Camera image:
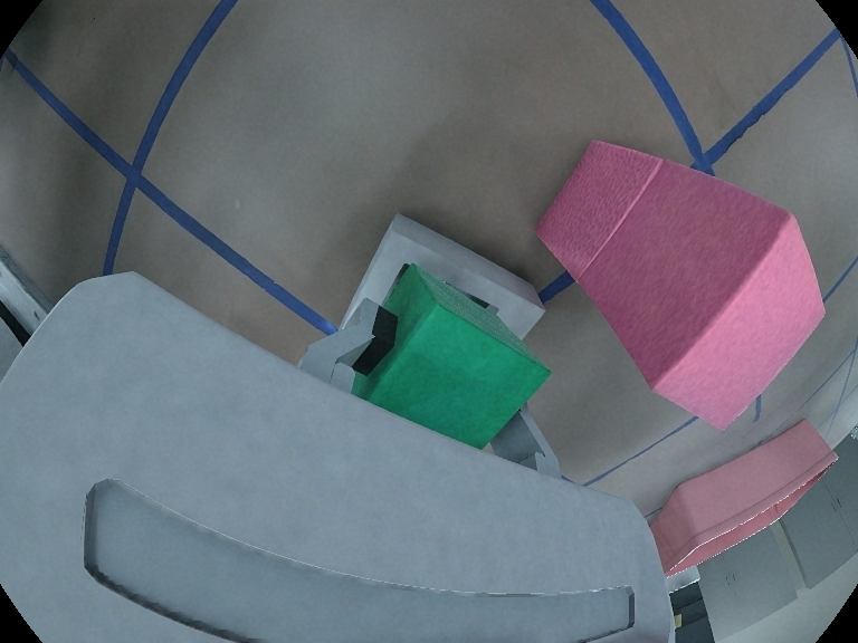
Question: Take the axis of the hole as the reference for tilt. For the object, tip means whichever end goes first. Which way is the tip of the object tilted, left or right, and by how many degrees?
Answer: Left, 8.0 degrees
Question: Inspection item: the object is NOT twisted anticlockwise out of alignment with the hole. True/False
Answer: True
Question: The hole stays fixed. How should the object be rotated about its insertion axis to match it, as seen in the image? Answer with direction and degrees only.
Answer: counterclockwise 6.7 degrees
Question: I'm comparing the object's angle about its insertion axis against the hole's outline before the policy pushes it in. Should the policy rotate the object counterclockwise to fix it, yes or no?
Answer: Yes.
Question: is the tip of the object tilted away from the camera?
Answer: yes
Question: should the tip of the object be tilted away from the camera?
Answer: no
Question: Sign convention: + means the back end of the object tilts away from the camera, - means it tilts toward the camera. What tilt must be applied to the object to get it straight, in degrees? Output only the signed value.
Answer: +12.2
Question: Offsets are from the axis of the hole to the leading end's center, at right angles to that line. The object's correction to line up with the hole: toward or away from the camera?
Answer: Away
